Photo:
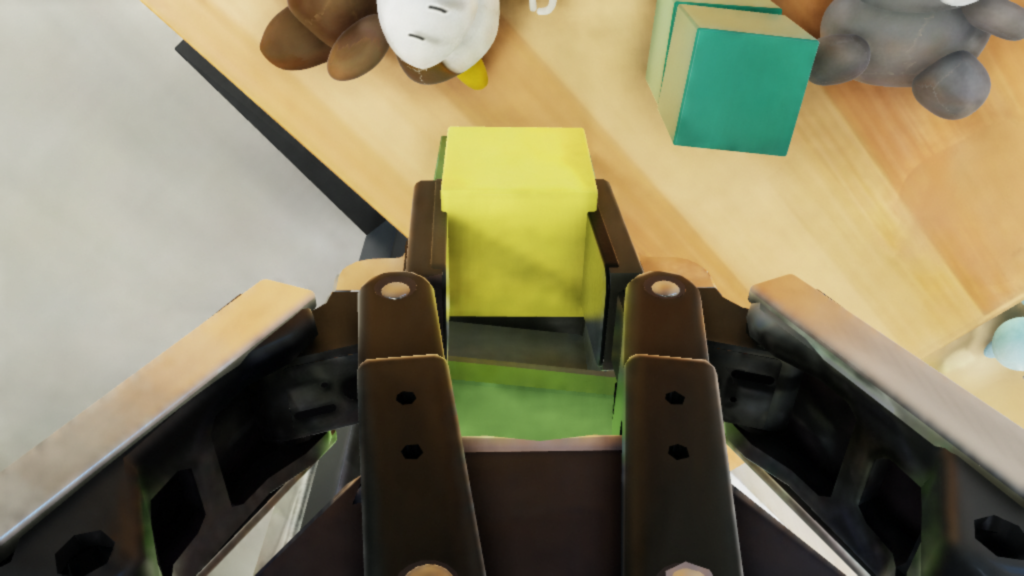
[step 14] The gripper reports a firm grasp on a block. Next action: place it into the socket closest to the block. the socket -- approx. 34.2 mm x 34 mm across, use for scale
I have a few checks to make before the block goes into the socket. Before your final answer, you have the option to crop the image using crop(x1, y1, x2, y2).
crop(320, 120, 640, 440)
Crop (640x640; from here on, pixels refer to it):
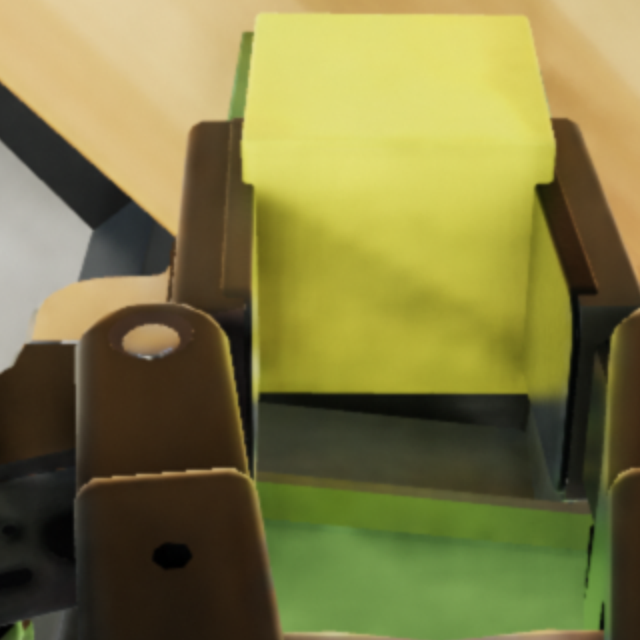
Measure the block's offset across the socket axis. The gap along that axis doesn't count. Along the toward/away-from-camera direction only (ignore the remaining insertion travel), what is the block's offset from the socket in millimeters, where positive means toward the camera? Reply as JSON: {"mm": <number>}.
{"mm": -2.5}
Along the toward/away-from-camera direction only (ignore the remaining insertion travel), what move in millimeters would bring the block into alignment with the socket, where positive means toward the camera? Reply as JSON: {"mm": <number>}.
{"mm": 2.5}
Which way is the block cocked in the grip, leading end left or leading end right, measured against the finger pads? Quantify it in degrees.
Right, 0.1°
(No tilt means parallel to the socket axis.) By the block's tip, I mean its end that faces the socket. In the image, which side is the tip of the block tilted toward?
Right
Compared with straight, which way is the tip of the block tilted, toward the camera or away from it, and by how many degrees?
Away from the camera, 4.1°
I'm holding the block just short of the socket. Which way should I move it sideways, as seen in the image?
Right.
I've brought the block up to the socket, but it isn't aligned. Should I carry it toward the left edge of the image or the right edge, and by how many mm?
The right edge, 3.6 mm
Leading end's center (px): (389, 315)
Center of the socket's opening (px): (410, 393)
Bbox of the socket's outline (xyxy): [246, 298, 578, 503]
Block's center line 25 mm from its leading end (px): (394, 111)
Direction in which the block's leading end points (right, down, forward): [-0.02, 0.81, 0.58]
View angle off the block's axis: 55.3°
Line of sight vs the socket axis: 56.5°
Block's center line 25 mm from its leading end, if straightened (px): (423, 106)
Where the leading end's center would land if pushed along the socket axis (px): (380, 376)
